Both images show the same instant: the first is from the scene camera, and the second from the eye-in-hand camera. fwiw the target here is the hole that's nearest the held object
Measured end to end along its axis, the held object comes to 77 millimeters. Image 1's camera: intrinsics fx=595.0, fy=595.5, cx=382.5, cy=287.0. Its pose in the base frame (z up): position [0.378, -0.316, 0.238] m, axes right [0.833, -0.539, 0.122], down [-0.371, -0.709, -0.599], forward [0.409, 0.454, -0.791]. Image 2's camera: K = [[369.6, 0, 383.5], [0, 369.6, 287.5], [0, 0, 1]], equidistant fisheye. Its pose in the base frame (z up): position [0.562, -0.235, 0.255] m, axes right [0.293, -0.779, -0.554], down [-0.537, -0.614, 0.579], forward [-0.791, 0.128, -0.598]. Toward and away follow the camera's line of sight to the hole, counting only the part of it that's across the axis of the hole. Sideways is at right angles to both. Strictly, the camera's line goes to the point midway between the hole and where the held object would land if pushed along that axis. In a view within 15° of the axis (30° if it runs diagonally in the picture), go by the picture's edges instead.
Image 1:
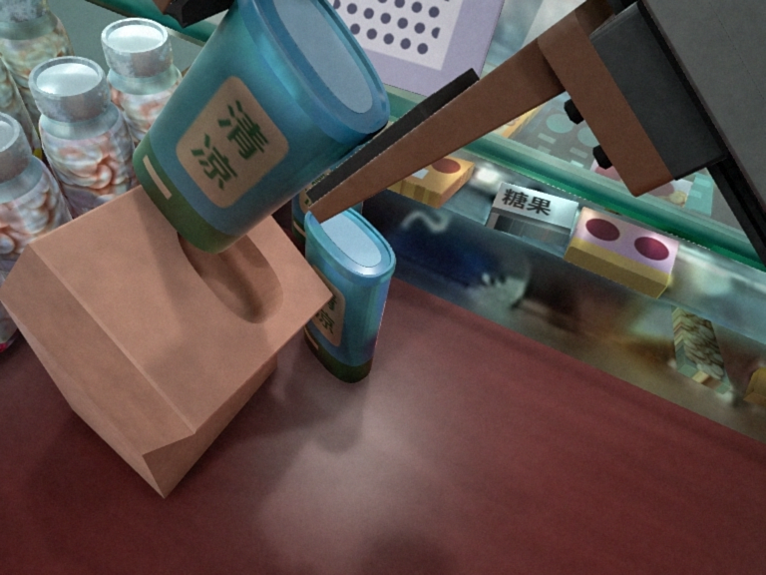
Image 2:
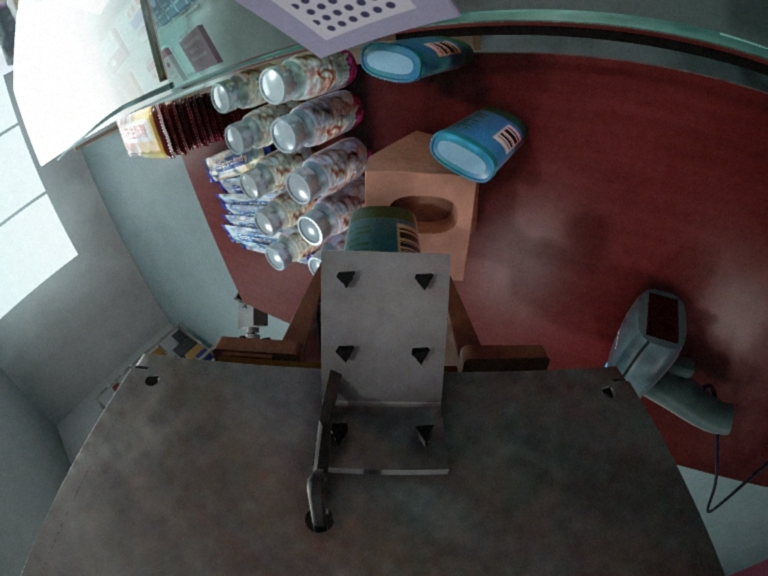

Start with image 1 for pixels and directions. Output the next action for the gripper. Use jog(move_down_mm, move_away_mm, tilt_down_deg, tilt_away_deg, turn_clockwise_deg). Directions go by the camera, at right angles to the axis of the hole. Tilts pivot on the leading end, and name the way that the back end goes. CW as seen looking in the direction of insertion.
jog(24.4, -0.3, 0, 5, 0)
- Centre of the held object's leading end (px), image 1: (187, 196)
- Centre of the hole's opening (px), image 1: (232, 264)
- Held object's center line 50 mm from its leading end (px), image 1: (264, 114)
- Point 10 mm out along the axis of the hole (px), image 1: (247, 252)
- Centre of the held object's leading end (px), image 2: (382, 222)
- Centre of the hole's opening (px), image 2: (423, 215)
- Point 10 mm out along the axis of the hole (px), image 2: (424, 221)
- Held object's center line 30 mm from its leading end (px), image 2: (382, 248)
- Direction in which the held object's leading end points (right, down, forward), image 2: [0.00, -0.60, 0.80]
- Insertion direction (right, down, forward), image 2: [0.02, -0.53, 0.85]
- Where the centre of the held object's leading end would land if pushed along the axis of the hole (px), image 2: (383, 217)
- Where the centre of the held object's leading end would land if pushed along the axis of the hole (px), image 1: (177, 206)
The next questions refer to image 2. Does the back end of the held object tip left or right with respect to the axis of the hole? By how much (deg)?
0°
